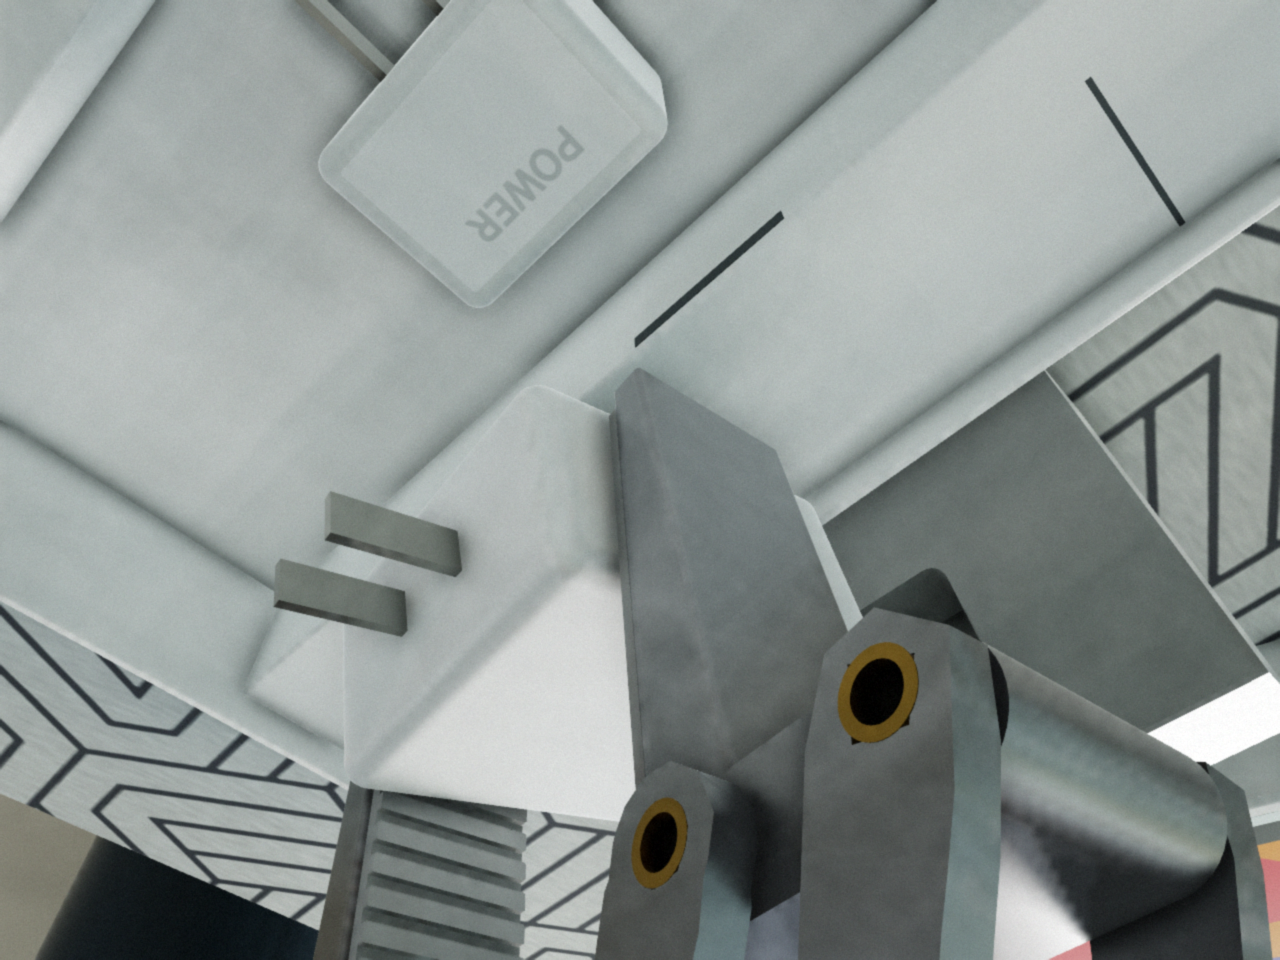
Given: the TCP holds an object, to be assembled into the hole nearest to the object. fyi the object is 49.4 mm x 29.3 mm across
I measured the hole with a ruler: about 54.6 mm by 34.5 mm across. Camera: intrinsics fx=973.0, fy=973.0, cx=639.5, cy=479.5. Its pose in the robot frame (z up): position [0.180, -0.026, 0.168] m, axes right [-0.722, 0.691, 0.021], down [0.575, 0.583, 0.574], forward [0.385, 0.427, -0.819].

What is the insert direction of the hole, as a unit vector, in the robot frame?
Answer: [0.00, 0.97, -0.25]
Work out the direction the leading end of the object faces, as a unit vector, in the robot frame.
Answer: [-0.16, 0.95, -0.28]
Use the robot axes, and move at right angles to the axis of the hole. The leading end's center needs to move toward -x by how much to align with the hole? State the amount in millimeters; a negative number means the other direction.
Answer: -1.7
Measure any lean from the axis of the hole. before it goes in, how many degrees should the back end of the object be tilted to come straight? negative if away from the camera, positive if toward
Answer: +3.9°
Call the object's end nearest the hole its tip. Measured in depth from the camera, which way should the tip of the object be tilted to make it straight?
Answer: Away from the camera
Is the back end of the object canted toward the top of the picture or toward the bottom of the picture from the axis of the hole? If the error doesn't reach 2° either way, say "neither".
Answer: Down
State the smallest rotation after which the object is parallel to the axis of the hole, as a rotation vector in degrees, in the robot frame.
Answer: [2, -2, -9]
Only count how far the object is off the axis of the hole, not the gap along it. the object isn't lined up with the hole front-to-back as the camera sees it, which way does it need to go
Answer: back, away from the camera
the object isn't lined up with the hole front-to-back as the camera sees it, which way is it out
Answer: forward, toward the camera
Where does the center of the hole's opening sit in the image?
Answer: [847, 716]
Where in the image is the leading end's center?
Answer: [735, 667]
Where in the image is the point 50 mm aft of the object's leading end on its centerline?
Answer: [444, 588]
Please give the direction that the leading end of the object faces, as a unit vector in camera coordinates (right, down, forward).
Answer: [0.76, 0.30, 0.57]
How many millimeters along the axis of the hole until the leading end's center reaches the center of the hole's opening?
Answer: 37.0 mm
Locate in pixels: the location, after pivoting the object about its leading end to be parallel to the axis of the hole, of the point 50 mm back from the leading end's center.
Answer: [481, 540]
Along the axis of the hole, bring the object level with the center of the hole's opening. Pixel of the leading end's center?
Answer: [863, 732]
